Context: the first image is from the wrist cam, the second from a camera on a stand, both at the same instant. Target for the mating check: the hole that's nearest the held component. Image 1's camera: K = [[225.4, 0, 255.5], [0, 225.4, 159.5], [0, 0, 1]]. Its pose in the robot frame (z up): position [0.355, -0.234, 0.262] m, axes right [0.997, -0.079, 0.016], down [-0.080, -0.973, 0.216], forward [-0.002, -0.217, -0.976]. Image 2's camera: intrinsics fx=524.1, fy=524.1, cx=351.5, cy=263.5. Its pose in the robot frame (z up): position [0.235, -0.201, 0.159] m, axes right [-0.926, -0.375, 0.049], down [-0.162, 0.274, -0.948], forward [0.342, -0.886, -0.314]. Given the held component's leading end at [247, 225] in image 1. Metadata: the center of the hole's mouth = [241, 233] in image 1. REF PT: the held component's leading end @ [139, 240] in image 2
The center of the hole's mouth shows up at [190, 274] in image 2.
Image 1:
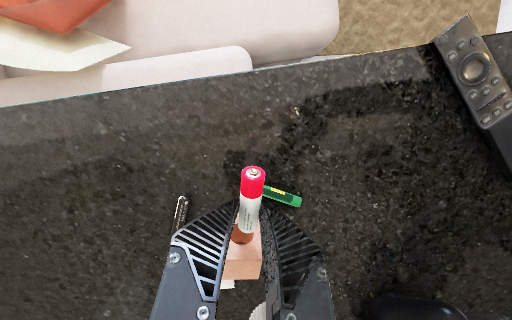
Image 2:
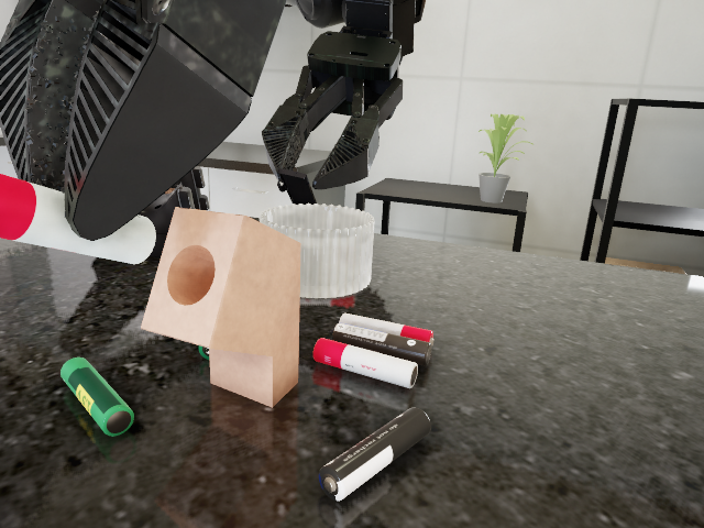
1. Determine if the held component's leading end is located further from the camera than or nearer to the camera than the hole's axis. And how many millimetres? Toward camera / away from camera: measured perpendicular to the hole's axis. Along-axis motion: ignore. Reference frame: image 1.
5.2 mm nearer
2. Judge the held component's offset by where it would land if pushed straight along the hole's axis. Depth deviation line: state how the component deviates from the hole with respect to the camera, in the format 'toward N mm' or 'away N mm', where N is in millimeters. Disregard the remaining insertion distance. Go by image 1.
toward 5.2 mm
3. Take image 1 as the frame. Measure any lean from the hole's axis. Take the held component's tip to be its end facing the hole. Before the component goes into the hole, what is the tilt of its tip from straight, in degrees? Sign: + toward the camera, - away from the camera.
+4.0°
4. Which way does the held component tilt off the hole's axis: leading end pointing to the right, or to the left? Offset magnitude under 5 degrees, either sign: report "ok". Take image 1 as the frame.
ok
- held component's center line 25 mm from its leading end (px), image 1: [250, 201]
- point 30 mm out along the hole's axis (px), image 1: [243, 209]
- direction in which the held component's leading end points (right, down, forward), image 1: [-0.09, 0.80, 0.59]
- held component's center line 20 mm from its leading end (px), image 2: [75, 224]
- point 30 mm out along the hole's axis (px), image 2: [111, 251]
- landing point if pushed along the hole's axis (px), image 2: [186, 256]
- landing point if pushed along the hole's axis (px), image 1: [246, 239]
